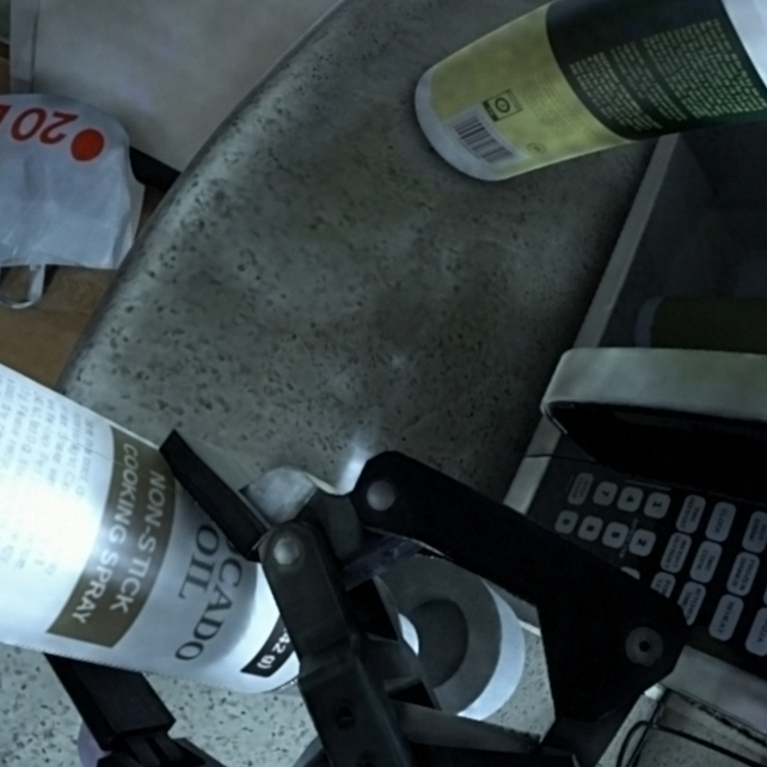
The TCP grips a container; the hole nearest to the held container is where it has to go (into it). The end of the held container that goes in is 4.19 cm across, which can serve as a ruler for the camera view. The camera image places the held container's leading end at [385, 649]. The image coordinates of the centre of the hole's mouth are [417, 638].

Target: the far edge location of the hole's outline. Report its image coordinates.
[372, 624]

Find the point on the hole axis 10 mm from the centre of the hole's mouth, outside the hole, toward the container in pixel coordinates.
[407, 635]

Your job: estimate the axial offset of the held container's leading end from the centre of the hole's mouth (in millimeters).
4 mm

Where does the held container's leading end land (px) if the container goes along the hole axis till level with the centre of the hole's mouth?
[389, 651]

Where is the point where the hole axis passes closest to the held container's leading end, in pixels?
[413, 637]

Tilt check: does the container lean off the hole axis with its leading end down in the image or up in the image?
down

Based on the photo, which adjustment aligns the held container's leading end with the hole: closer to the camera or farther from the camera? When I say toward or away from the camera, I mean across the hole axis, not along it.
closer

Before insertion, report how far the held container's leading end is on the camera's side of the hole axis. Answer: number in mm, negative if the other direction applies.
-10

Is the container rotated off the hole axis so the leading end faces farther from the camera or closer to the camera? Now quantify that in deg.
closer, 6.6 degrees

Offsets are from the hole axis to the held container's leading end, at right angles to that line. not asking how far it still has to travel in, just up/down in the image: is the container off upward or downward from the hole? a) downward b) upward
a

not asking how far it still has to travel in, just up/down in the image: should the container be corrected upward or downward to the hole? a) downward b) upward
b
